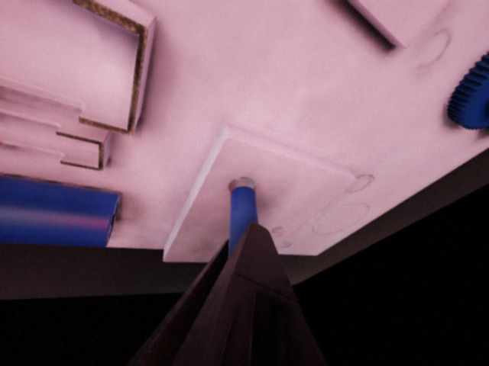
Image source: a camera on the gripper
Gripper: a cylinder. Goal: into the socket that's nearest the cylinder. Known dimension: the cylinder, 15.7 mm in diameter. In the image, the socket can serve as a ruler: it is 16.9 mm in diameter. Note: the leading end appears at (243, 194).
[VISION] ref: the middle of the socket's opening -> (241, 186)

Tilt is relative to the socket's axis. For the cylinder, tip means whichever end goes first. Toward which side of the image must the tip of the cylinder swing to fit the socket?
Left

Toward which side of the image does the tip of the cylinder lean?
Right

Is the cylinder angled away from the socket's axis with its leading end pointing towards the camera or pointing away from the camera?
Away

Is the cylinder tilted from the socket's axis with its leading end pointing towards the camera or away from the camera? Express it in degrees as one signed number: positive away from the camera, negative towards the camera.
5

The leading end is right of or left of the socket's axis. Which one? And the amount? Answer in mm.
Left, 0.1 mm
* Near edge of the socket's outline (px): (239, 177)
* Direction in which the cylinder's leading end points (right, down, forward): [-0.03, -0.70, 0.71]
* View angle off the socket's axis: 50°
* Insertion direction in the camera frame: [-0.18, -0.73, 0.66]
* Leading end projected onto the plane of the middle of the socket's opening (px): (241, 185)
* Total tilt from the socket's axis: 10°
